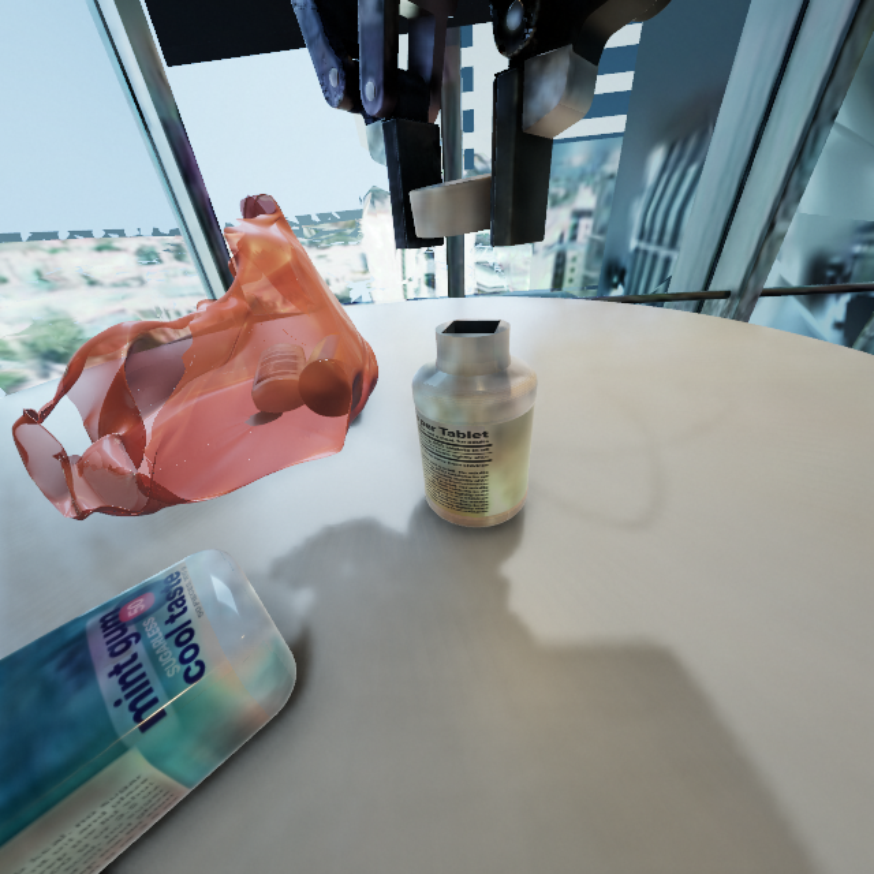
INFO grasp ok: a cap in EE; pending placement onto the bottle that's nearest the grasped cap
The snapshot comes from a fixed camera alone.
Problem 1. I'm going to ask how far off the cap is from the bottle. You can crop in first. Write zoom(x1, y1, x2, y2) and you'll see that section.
zoom(350, 130, 590, 370)
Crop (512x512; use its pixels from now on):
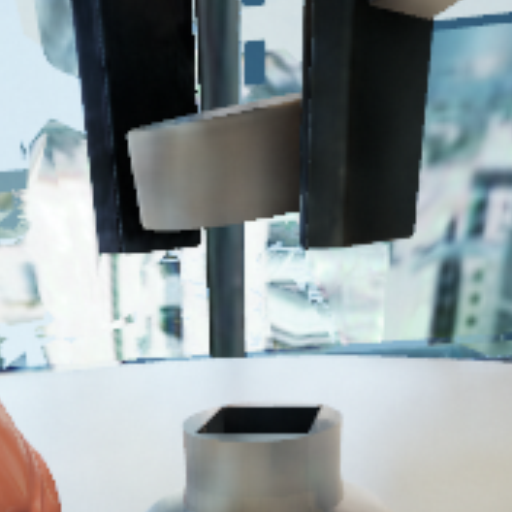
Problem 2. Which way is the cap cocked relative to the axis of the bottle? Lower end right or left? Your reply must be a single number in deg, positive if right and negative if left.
+5
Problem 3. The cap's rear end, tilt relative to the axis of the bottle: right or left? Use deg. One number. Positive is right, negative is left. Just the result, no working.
-5
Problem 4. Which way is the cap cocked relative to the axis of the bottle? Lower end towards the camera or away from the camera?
away
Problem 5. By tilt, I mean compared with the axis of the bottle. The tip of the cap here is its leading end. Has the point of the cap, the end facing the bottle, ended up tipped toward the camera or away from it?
Away from it
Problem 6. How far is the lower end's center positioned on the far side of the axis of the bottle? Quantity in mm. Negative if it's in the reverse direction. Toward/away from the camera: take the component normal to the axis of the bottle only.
0
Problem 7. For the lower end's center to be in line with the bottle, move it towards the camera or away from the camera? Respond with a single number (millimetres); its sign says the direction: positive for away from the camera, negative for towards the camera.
0
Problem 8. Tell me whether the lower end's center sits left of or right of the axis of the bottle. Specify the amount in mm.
0 mm
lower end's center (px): x=257, y=202
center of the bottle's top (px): x=261, y=419
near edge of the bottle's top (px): x=261, y=441
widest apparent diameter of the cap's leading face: 241 px
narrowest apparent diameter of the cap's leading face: 32 px
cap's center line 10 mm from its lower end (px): x=251, y=128
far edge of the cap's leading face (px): x=256, y=188
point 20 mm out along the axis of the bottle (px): x=259, y=305
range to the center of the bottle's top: 14.5 cm
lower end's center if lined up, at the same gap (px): x=257, y=202
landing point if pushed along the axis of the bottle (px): x=261, y=419
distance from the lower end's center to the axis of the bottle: 0 mm
